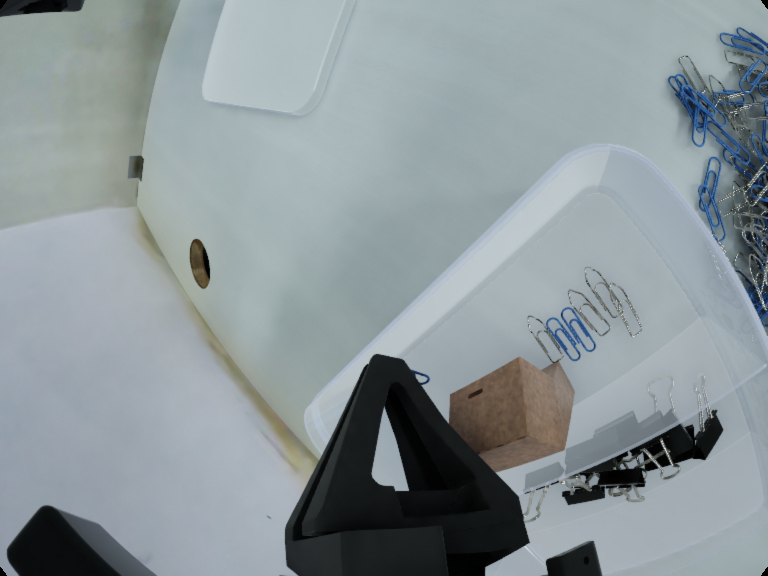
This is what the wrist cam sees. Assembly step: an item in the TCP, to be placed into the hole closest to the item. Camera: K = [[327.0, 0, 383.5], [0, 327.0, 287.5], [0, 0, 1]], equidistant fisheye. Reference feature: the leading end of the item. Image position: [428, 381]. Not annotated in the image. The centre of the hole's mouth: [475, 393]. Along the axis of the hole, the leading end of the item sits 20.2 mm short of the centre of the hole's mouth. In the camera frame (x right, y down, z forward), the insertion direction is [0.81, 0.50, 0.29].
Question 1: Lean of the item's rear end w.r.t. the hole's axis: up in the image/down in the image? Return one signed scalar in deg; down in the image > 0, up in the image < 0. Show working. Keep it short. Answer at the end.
Leading end at [428, 381]
10 mm back along its center line: [409, 375]
If it were straight, that would be at [411, 373]
The difference has a component of 3.1 px down in the image
At about 2.28 px/mm, that's 3.1 / 2.28 = 1.4 mm
Its rear end leans asin(1.4 / 10) = 8° that way, so its leading end points up in the image
Final answer: 8

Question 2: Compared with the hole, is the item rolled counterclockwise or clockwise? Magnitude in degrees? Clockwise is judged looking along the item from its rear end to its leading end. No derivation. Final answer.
Counterclockwise, 7 deg

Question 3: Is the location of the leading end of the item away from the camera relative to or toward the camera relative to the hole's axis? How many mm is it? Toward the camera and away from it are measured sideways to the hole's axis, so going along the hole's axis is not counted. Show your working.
Leading end at [428, 381], hole at [475, 393]
Gap along the axis ≈ 20.2 mm
Pushed straight in, it lands at [460, 397]
Its miss has a component of 11.7 px away from the camera
Scale that way ≈ 1.32 px/mm
Offset = 11.7 / 1.32 = 8.9 mm
Final answer: Away, 8.9 mm

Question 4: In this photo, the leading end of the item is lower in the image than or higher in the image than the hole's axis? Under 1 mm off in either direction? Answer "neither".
Lower

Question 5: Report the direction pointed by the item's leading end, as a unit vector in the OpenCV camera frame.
[0.90, 0.37, 0.21]

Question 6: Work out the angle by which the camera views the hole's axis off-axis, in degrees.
50 deg
